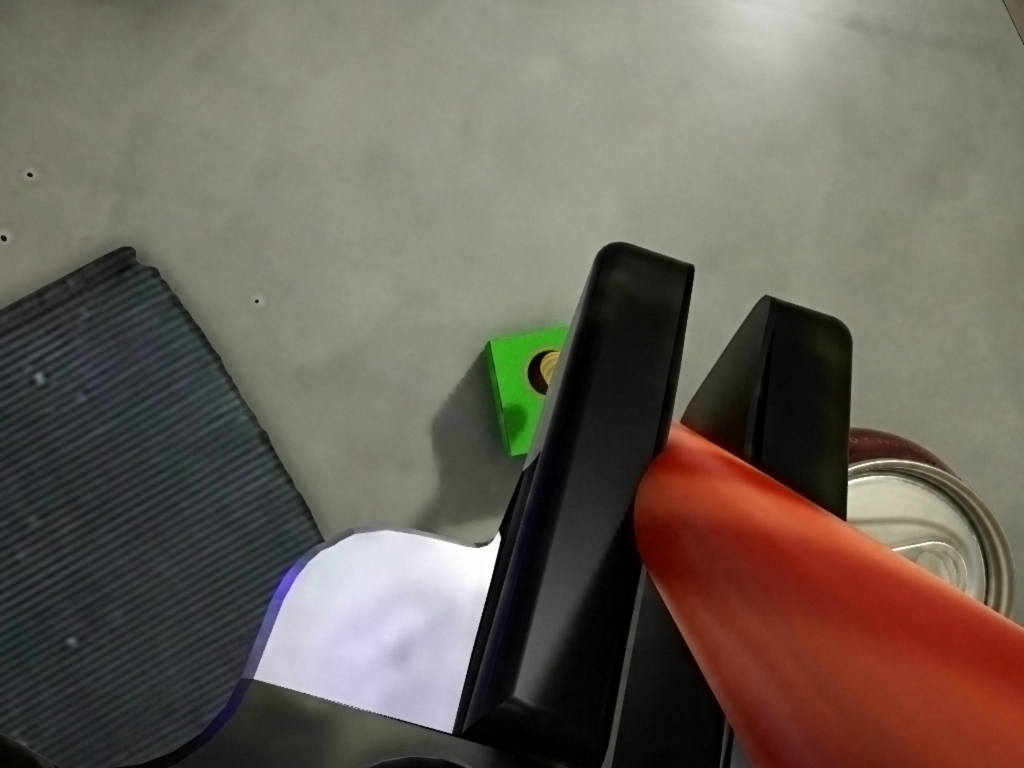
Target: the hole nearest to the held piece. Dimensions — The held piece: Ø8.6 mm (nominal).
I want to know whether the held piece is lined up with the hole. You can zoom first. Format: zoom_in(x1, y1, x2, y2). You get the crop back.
zoom_in(510, 330, 610, 430)
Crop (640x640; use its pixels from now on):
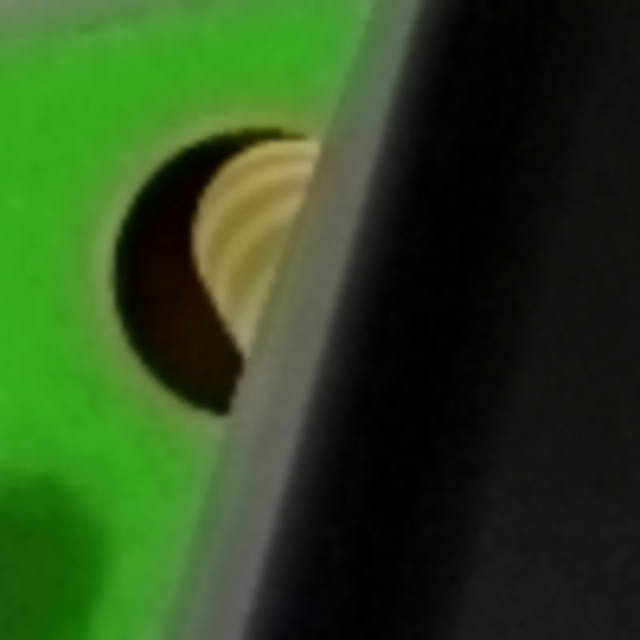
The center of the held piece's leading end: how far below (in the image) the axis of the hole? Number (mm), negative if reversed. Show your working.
Leading end at x=293, y=238, hole at x=258, y=275
Gap along the axis ≈ 21.5 mm
Pushed straight in, it lands at x=240, y=247
Its miss has a component of 28.0 px toward the top of the picture
Scale that way ≈ 21.27 px/mm
Offset = 28.0 / 21.27 = 1.3 mm
So: -1.3
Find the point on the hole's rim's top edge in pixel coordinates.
x=258, y=128
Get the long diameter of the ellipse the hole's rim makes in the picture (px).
293
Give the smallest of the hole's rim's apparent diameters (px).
289
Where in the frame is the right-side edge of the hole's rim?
x=403, y=275
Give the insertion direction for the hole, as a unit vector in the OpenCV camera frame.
[-0.06, 0.00, 1.00]
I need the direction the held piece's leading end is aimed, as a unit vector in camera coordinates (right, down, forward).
[0.00, -0.07, 1.00]
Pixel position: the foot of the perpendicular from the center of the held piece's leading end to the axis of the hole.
x=312, y=268
